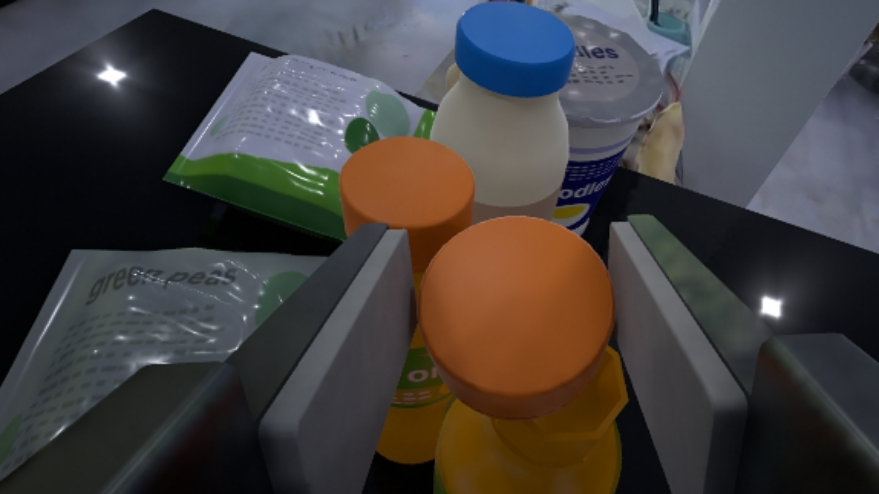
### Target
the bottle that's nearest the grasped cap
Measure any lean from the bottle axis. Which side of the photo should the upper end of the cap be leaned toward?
The right.
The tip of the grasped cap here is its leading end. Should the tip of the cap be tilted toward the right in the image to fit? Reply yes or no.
no
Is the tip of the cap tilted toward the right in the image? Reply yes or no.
yes
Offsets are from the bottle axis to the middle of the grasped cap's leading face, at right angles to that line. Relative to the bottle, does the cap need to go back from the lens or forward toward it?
Forward toward the lens, 0.7 mm.
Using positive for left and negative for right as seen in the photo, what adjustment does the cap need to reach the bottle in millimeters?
-11.4 mm
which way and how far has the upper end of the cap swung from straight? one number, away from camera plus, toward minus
-13°
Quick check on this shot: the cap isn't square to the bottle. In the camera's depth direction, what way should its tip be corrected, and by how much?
Toward the camera, 13°
